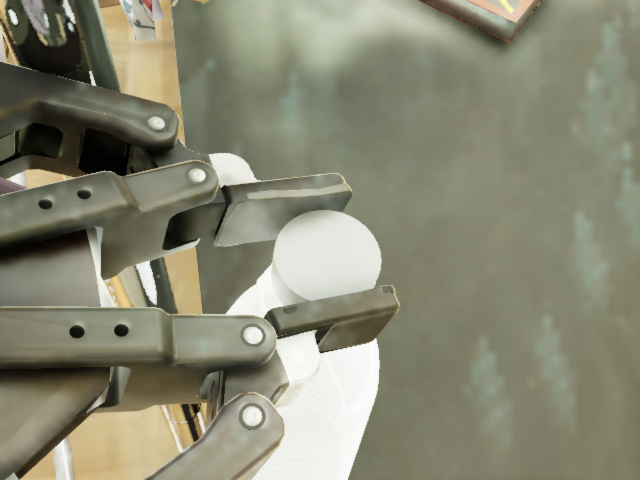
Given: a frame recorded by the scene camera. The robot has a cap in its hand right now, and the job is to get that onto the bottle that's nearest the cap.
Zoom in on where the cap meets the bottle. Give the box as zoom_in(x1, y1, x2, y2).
zoom_in(220, 170, 430, 380)
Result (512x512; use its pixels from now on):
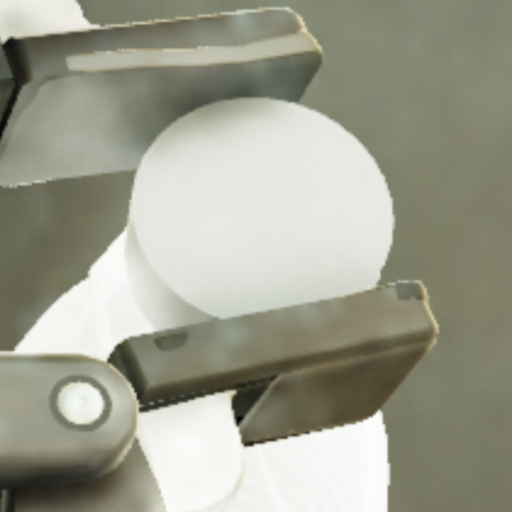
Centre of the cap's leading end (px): (249, 258)
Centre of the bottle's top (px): (191, 293)
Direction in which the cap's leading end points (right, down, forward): [-0.13, 0.51, 0.85]
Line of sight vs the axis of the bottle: 27°
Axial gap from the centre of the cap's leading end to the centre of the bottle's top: 2.4 mm
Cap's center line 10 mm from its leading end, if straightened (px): (254, 216)
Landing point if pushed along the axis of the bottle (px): (248, 268)
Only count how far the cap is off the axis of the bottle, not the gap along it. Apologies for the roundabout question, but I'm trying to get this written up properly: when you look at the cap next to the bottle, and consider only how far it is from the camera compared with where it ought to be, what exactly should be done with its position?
Move it closer to the camera
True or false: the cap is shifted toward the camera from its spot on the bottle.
False
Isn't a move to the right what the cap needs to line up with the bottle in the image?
No
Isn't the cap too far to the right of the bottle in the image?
Yes
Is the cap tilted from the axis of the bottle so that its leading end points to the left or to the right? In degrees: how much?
Left, 4°
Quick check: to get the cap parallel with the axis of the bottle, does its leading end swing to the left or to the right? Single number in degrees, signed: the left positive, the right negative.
-4
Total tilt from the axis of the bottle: 4°
